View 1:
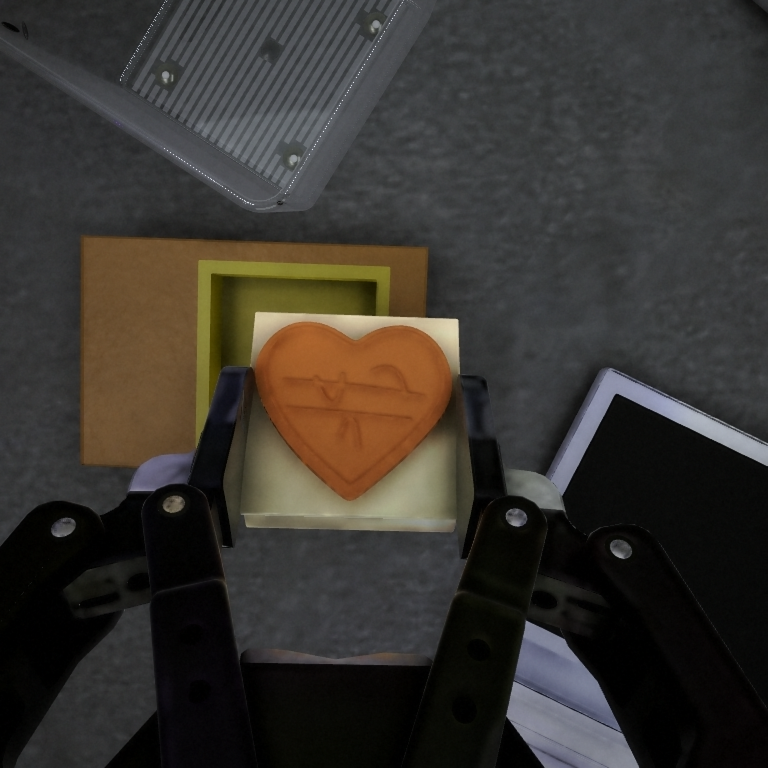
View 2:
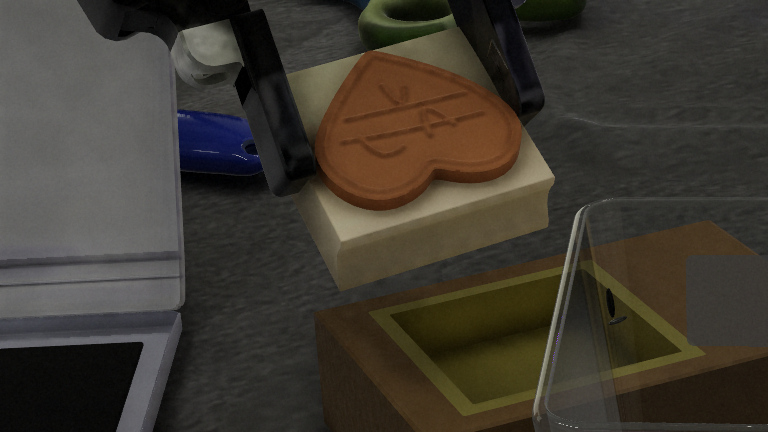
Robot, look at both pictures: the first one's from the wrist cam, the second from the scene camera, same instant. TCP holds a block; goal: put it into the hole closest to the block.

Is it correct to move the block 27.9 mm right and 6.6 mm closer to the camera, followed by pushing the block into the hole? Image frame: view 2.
No. Tilt the block's tail end 6° left and 27° farther from the camera, pivoting on its leading end. Then make that move, and slide it straight in.
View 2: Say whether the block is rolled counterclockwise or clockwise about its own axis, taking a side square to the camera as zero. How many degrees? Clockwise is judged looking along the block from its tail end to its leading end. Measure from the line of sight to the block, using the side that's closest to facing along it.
counterclockwise, 26°
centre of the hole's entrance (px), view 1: [291, 359]
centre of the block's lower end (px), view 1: [353, 432]
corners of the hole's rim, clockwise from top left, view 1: [210, 273], [376, 279], [370, 443], [208, 436]
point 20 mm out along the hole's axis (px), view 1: [279, 362]
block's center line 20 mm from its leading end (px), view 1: [354, 406]
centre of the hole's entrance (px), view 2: [531, 332]
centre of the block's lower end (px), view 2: [401, 179]
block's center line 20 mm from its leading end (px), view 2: [404, 121]
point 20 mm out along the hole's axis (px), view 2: [527, 255]
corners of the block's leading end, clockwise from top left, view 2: [258, 133], [457, 76], [548, 228], [339, 292]
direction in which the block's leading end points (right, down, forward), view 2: [-0.03, 0.64, 0.77]
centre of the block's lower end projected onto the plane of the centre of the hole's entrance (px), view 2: [412, 327]
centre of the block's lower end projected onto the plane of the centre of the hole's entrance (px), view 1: [364, 414]
